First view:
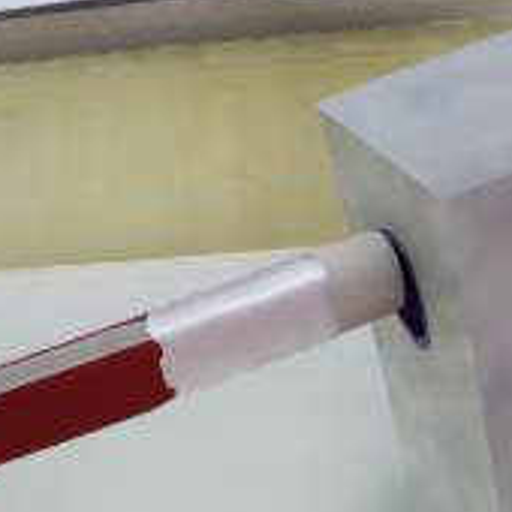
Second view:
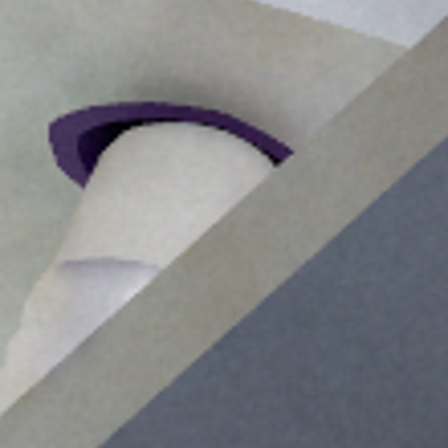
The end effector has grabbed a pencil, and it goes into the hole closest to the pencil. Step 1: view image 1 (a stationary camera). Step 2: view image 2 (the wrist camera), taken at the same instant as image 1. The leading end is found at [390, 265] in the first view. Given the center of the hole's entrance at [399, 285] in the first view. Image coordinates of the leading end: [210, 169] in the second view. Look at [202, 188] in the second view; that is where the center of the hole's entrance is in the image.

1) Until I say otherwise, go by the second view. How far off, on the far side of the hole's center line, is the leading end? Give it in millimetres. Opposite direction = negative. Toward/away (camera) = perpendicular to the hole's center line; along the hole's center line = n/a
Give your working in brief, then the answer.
The second view: leading end at [210, 169], hole at [202, 188]
The first view: leading end at [390, 265], hole at [399, 285]
Let g be the gap along the axis, d the offset away from the second view's camera, and s the offset to the right in the second view
s ≈ 0.0 mm
In the second view it looks -0.7 mm out along the axis: 0.89 g + 0.45 d = -0.7
In the first view it looks -1.7 mm across the axis (down is positive): 0.67 d + 0.75 s = -1.7
Solving: g = 0.5 mm, d = -2.5 mm
Final answer: -2.5

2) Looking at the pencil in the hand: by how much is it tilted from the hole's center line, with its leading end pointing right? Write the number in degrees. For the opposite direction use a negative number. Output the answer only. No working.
0
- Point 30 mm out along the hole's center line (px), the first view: [38, 430]
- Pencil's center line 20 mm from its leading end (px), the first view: [144, 358]
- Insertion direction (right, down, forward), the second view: [0.37, -0.89, 0.26]
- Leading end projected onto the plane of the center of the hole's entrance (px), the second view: [216, 155]
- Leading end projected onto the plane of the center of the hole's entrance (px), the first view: [396, 262]

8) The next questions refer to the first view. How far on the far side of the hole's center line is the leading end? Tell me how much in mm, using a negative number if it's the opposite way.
-1.9
